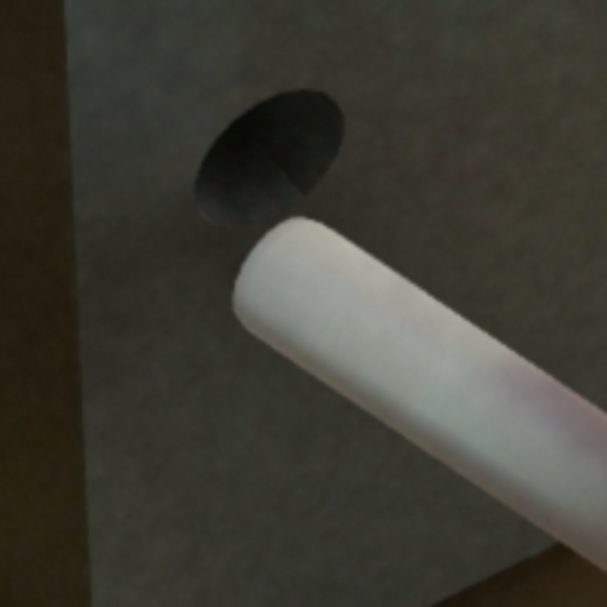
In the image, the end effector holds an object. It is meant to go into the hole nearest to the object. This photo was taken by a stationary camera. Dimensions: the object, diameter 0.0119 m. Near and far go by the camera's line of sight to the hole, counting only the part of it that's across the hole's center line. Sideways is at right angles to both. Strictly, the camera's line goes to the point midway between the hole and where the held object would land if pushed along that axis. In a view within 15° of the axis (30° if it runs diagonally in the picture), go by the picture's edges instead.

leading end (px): (268, 266)
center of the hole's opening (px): (269, 159)
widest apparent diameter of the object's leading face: 124 px
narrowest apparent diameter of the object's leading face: 61 px
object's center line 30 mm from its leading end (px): (512, 430)
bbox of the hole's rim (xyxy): [194, 89, 344, 227]
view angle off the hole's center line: 54°
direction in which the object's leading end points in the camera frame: [-0.70, -0.47, 0.54]
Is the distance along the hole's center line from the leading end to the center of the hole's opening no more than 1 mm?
no
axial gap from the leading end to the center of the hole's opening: 10.4 mm
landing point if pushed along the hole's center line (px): (209, 196)
